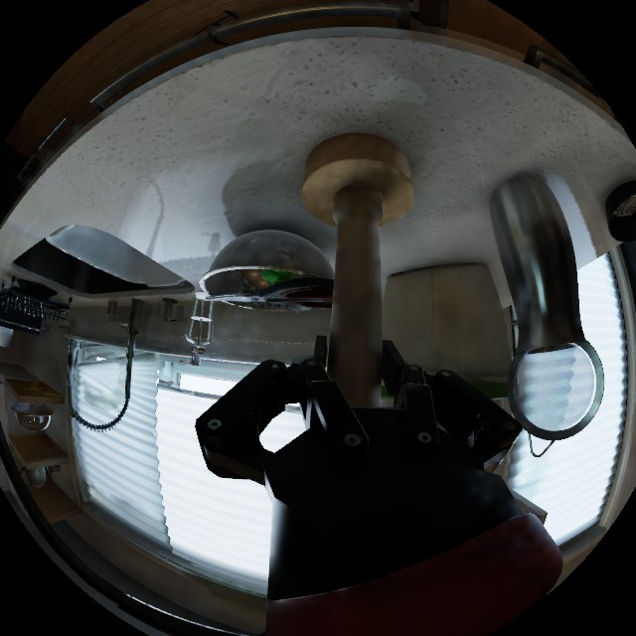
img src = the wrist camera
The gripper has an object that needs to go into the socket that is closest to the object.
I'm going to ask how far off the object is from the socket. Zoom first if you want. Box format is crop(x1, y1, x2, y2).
crop(220, 110, 460, 350)
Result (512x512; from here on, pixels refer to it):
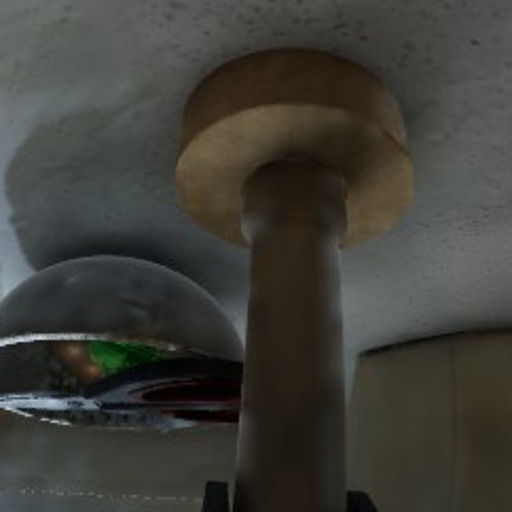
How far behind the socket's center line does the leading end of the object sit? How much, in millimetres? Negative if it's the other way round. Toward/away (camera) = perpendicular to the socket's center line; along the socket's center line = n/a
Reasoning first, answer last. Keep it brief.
Leading end at (294, 191), socket at (294, 192)
Gap along the axis ≈ 2.0 mm
Pushed straight in, it lands at (293, 188)
Its miss has a component of 4.4 px toward the viewer
Scale that way ≈ 1.54 px/mm
Offset = 4.4 / 1.54 = 2.9 mm
Answer: -2.9
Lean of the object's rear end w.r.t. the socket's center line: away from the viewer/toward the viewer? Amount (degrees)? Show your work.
If it were straight, the object would be seen about 51° from end-on
It's seen about 50° from end-on
Its rear end leans 51 - 50 = 1° toward the viewer, so its leading end points away from the viewer
Answer: toward, 1°
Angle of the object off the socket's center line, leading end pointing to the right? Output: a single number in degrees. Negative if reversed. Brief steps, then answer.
Leading end at (294, 191)
50 mm back along its center line: (295, 299)
If it were straight, that would be at (297, 300)
The difference has a component of 2.0 px to the left
At about 2.82 px/mm, that's 2.0 / 2.82 = 0.7 mm
Its rear end leans asin(0.7 / 50) = 1° that way, so its leading end points to the right
Answer: 1
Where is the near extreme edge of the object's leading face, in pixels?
(292, 157)
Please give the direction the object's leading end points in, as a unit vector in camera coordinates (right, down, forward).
[0.07, -0.97, 0.22]
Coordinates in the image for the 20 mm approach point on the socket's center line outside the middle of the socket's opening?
(296, 231)
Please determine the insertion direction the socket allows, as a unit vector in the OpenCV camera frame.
[0.05, -0.98, 0.21]
